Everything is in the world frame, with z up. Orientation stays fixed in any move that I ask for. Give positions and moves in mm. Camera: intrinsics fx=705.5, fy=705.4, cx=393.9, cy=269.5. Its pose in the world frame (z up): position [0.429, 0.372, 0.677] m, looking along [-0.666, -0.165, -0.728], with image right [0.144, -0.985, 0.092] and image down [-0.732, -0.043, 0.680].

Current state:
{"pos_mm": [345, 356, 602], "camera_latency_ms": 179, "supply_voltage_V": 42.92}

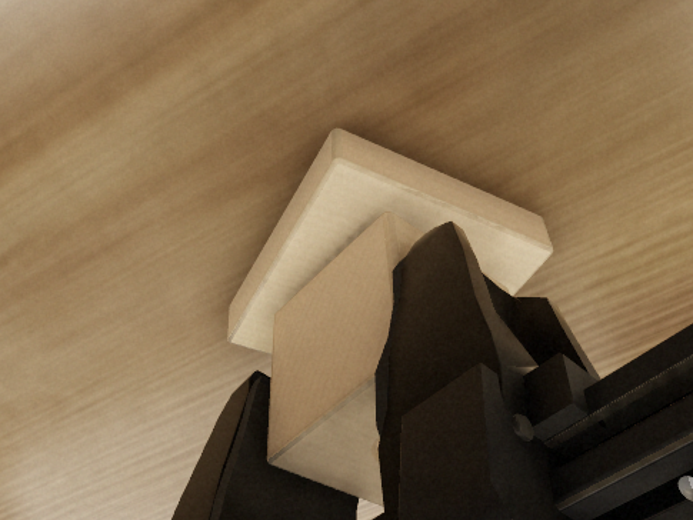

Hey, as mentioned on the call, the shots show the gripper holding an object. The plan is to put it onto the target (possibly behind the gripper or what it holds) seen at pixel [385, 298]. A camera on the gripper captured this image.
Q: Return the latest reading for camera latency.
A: 179 ms

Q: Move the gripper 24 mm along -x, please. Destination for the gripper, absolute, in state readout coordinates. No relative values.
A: [321, 356, 602]
